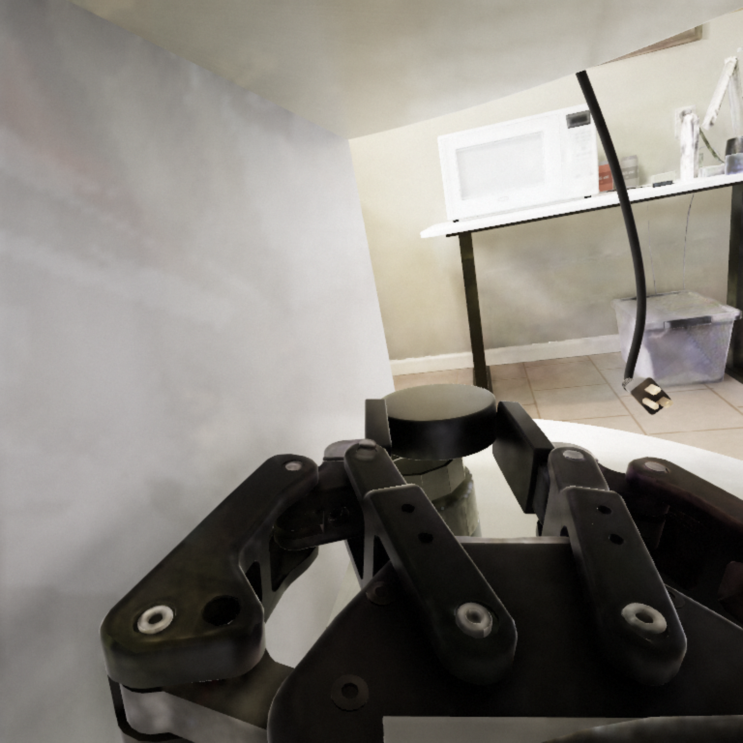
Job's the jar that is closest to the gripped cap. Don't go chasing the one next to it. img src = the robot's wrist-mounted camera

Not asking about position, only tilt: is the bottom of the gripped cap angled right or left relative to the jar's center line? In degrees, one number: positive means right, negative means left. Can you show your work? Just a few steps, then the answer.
Bottom at (436, 436)
10 mm back along its center line: (434, 411)
If it were straight, that would be at (433, 411)
The difference has a component of 1.6 px right
At about 2.72 px/mm, that's 1.6 / 2.72 = 0.6 mm
Its top leans asin(0.6 / 10) = 3° that way, so its bottom points left
Final answer: -3

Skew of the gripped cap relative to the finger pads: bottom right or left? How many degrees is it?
8° right

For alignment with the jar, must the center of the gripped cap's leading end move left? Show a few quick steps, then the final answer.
Bottom at (436, 436), jar at (411, 450)
Gap along the axis ≈ 4.5 mm
Pushed straight on, it lands at (438, 446)
Its miss has a component of 27.1 px right
Scale that way ≈ 2.64 px/mm
Offset = 27.1 / 2.64 = 10.3 mm
Final answer: Yes

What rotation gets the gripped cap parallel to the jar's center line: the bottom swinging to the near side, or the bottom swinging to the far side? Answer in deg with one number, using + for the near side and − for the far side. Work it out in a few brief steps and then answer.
Bottom at (436, 436)
10 mm back along its center line: (434, 411)
If it were straight, that would be at (433, 411)
The difference has a component of 0.6 px to the far side
At about 1.08 px/mm, that's 0.6 / 1.08 = 0.6 mm
Its top leans asin(0.6 / 10) = 3° that way, so its bottom points to the near side
Final answer: -3

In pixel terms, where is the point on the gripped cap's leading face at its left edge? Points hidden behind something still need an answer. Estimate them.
(378, 441)

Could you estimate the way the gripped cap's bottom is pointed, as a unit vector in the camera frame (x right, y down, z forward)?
[0.12, 0.96, 0.24]

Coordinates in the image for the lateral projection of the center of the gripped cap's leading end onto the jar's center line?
(409, 439)
